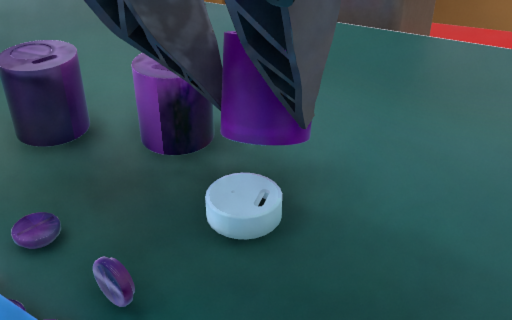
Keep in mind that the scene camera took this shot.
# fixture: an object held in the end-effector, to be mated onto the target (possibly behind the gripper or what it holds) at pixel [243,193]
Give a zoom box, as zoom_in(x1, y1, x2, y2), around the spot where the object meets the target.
zoom_in(170, 50, 380, 260)
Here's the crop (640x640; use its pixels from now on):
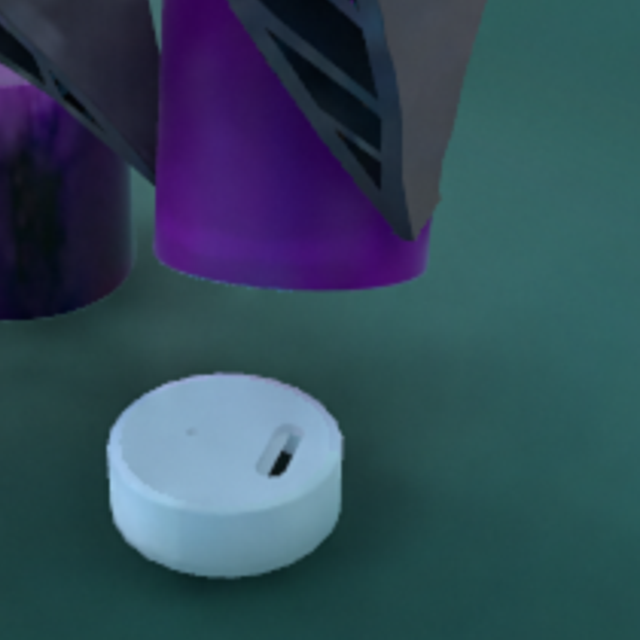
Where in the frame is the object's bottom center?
(290, 259)
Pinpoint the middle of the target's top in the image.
(225, 438)
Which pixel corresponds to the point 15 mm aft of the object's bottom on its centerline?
(298, 109)
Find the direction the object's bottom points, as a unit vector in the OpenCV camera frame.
[-0.05, 0.96, 0.26]
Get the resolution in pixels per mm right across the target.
10.2
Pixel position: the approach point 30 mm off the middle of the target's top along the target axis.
(222, 166)
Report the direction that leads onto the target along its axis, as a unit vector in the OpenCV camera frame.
[0.00, 0.83, 0.56]
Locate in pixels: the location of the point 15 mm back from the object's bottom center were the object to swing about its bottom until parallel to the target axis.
(292, 124)
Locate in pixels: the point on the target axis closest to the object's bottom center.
(224, 330)
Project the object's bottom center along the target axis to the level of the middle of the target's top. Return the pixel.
(289, 363)
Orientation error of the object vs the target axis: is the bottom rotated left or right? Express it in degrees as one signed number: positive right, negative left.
-3
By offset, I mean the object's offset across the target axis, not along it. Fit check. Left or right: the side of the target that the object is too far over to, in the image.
Right
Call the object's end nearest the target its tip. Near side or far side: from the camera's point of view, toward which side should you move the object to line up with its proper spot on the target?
Near side
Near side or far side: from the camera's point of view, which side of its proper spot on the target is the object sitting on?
Far side
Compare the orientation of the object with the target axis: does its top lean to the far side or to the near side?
far side
